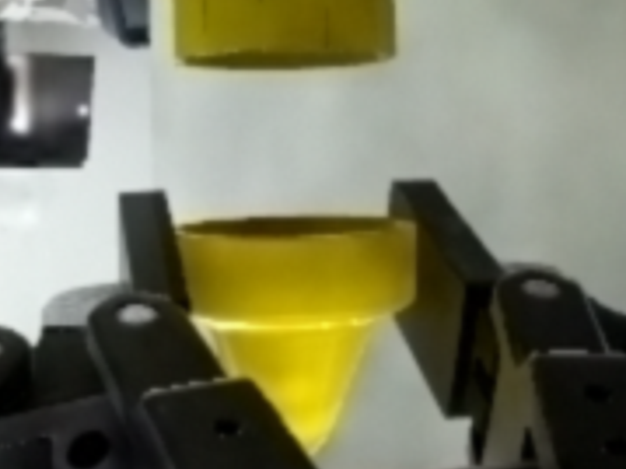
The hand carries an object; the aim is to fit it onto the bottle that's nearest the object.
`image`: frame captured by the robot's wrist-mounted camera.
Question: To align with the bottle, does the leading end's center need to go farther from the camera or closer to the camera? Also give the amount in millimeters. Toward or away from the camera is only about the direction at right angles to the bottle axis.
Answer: Unclear from this view: somewhere between 20.0 mm closer and 2.0 mm farther. I'd look again from closer, or from another side.
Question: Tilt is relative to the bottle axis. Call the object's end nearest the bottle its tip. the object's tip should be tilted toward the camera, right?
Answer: no
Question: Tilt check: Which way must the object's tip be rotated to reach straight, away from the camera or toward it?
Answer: The tip must be rotated 2° away from the camera.
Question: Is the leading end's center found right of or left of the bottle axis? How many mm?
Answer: 0.1 mm right
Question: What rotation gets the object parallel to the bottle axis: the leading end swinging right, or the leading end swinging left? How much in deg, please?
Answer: 0°
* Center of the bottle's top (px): x=283, y=60
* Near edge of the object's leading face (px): x=288, y=238
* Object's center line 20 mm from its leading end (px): x=290, y=356
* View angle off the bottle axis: 84°
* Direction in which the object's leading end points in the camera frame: [-0.03, -1.00, 0.00]
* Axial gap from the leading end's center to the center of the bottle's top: 24.0 mm
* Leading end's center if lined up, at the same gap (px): x=287, y=227
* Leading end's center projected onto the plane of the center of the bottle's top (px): x=284, y=64
